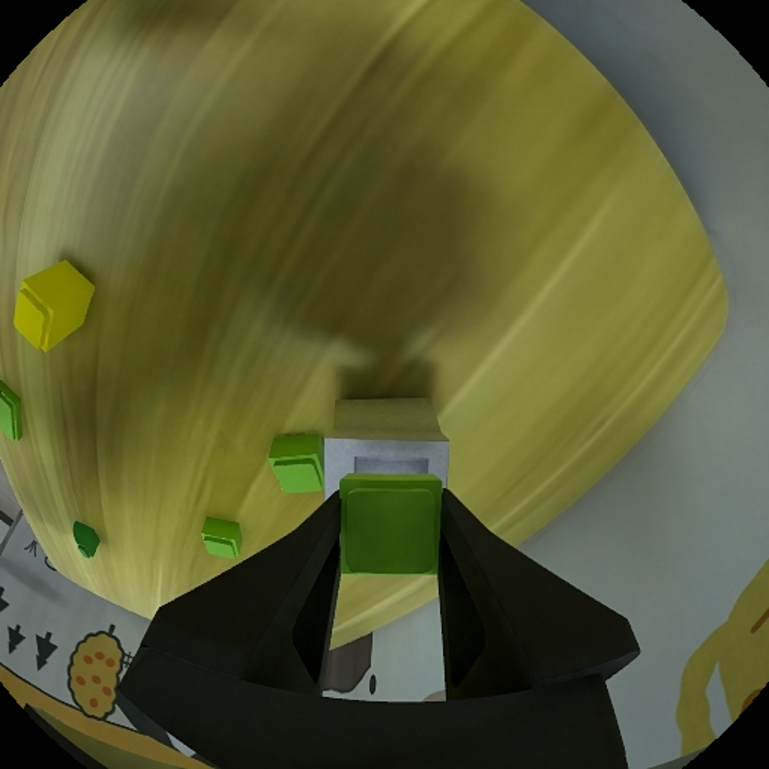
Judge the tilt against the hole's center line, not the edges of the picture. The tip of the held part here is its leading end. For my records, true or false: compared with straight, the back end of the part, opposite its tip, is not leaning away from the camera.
True
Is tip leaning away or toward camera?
away
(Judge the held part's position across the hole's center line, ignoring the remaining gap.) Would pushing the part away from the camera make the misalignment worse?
No
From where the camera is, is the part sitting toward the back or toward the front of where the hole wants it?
front
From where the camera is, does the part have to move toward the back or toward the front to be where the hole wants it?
back
